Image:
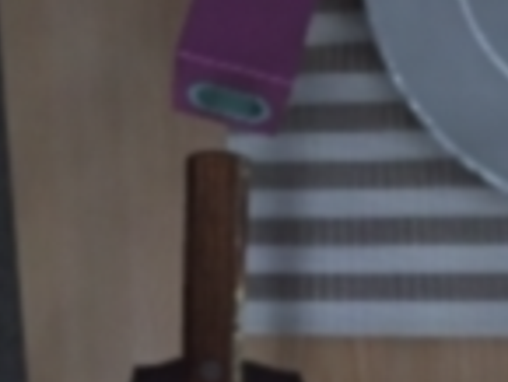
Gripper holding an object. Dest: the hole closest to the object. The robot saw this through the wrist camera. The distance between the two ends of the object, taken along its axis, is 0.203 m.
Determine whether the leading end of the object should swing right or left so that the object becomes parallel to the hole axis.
Right
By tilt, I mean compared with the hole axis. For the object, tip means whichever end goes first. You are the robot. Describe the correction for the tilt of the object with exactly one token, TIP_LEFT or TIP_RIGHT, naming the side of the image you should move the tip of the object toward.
TIP_RIGHT
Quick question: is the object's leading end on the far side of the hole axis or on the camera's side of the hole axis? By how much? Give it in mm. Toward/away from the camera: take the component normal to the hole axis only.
Hard to tell from this view: probably between 4.0 mm to the camera's side and 7.0 mm to the far side. I'd look again from closer, or from another side.
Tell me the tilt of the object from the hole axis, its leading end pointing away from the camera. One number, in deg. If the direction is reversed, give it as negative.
-14
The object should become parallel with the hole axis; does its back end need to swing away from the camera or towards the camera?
Towards
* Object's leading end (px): [218, 151]
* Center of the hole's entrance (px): [228, 103]
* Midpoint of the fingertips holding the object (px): [210, 367]
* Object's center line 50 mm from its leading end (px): [212, 322]
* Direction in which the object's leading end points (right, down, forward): [0.05, -0.99, 0.13]
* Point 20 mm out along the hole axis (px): [211, 162]
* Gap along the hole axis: 14.7 mm
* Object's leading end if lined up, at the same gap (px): [216, 146]
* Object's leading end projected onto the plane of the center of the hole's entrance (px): [230, 108]
